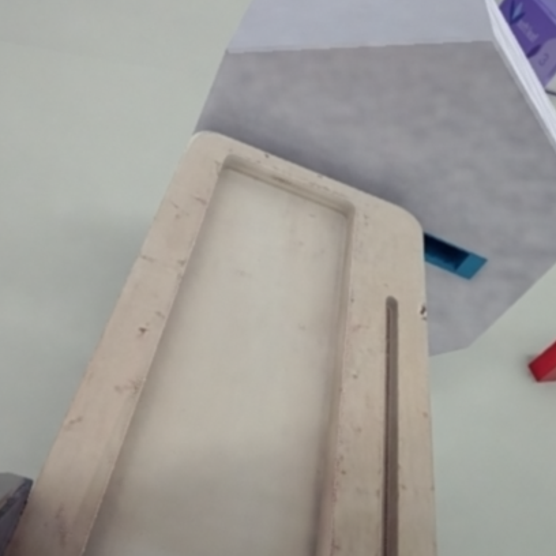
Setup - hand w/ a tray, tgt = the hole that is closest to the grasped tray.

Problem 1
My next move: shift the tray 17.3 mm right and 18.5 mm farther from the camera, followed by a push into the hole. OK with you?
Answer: Yes. It's already straight, so go ahead.
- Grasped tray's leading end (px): (306, 181)
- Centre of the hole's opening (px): (365, 221)
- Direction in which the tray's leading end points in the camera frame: [0.13, -0.63, 0.77]
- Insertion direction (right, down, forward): [0.14, -0.61, 0.78]
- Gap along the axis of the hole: 9.5 mm
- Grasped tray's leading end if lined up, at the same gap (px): (363, 243)
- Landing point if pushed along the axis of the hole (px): (311, 160)
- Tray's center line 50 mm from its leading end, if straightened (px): (274, 331)
